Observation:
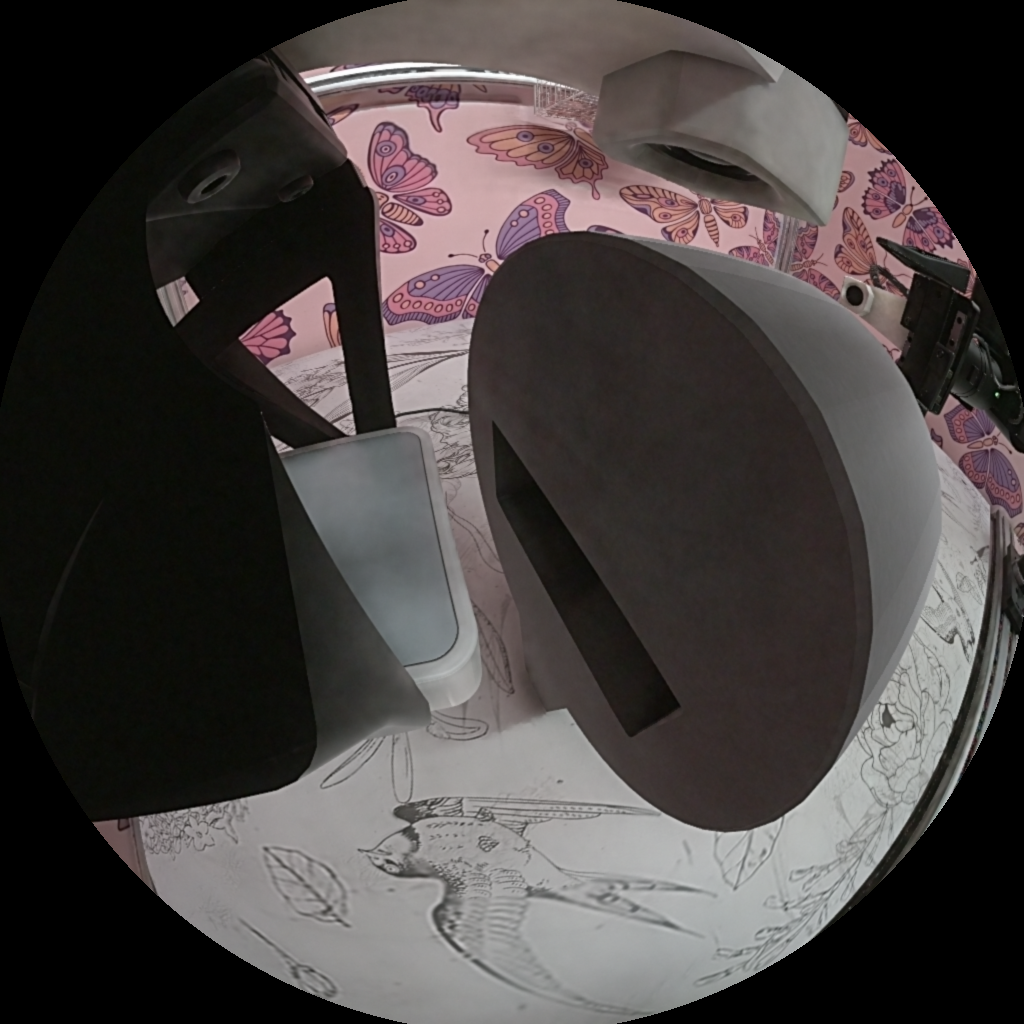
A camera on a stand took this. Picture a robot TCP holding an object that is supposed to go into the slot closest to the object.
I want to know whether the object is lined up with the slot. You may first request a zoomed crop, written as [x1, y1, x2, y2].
[220, 360, 820, 960]
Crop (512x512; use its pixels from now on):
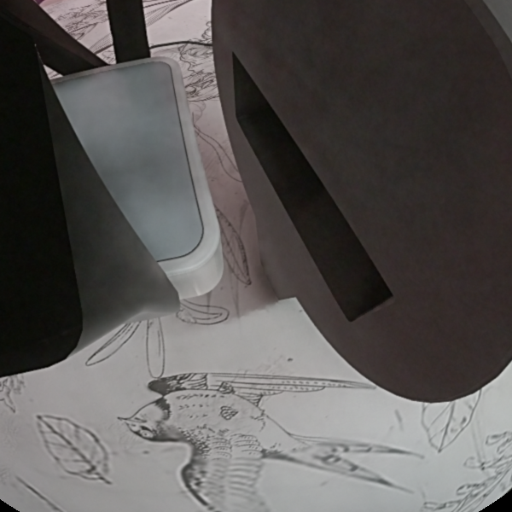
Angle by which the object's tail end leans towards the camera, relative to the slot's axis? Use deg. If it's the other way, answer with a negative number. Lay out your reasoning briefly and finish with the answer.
If it were straight, the object would be seen about 86° from end-on
It's seen about 87° from end-on
Its tail end leans 87 - 86 = 1° away from the camera, so its leading end points towards the camera
Answer: -1
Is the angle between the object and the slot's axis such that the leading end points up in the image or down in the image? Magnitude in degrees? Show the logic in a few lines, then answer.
Leading end at [197, 154]
20 mm back along its center line: [123, 169]
If it were straight, that would be at [125, 177]
The difference has a component of 8.9 px up in the image
At about 3.86 px/mm, that's 8.9 / 3.86 = 2.3 mm
Its tail end leans asin(2.3 / 20) = 7° that way, so its leading end points down in the image
Answer: down, 7 deg
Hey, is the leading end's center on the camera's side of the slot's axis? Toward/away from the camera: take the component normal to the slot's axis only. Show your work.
Leading end at [197, 154], slot at [288, 178]
Gap along the axis ≈ 17.6 mm
Pushed straight in, it lands at [259, 134]
Its miss has a component of 12.8 px away from the camera
Scale that way ≈ 1.18 px/mm
Offset = 12.8 / 1.18 = 10.8 mm
Answer: no
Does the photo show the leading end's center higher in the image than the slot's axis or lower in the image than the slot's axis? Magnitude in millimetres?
higher, 12.9 mm
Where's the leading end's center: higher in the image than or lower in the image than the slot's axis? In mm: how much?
higher, 12.9 mm
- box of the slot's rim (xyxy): [232, 50, 396, 323]
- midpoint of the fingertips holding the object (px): [139, 179]
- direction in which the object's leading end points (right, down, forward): [0.96, -0.18, 0.22]
